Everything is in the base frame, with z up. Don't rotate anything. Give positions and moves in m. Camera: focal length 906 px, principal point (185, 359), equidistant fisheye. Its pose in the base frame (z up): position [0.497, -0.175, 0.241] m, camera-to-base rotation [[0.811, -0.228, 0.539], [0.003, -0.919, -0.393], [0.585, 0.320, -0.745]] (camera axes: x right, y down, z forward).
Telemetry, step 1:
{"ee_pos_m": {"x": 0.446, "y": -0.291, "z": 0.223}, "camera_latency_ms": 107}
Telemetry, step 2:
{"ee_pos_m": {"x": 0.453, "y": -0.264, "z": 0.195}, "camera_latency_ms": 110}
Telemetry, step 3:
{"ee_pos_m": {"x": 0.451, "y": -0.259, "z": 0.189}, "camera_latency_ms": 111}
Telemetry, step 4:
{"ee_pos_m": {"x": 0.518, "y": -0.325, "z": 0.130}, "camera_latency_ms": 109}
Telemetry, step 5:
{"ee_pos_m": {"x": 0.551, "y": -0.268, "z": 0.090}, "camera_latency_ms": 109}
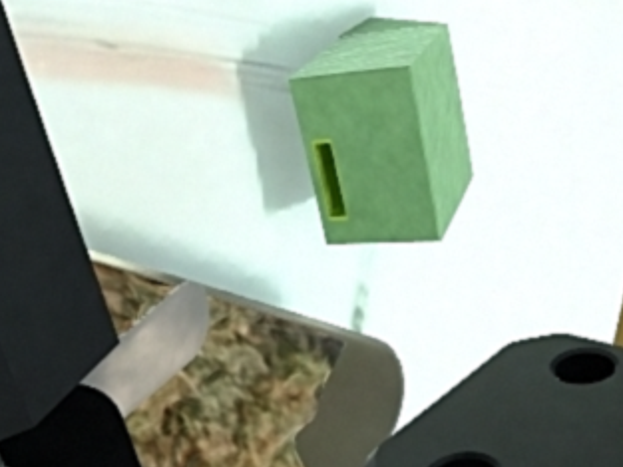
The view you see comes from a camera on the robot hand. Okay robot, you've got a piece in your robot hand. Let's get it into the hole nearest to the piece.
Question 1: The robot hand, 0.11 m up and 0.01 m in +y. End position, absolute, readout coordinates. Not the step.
{"x": 0.551, "y": -0.258, "z": 0.200}
